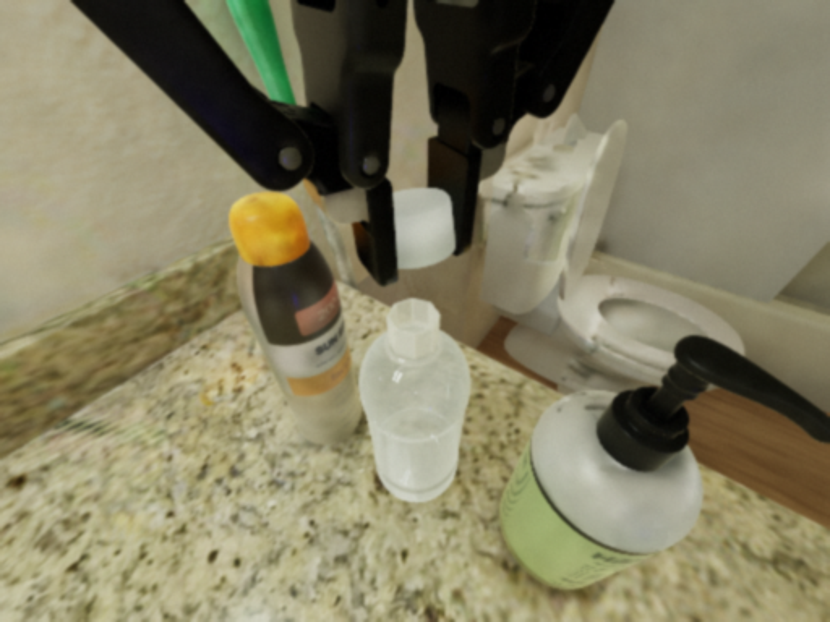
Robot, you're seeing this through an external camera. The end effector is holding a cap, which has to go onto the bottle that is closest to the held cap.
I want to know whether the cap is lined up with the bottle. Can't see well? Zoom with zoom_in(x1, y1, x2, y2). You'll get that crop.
zoom_in(310, 160, 560, 410)
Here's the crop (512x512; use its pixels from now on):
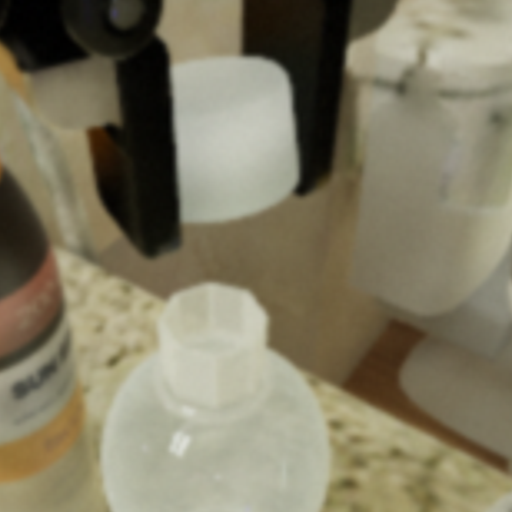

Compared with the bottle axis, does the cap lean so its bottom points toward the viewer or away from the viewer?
toward

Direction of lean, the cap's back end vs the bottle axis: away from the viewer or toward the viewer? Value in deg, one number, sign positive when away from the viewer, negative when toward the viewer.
9
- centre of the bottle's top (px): (212,318)
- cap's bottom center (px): (219,184)
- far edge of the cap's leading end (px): (220,153)
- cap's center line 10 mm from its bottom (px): (211,132)
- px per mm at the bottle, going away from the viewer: 3.2
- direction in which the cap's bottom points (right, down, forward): [0.15, 0.81, 0.57]

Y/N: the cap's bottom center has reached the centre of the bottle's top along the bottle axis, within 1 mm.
no
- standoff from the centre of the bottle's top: 0.034 m
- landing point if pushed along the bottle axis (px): (221,317)
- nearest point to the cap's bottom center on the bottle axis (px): (208,185)
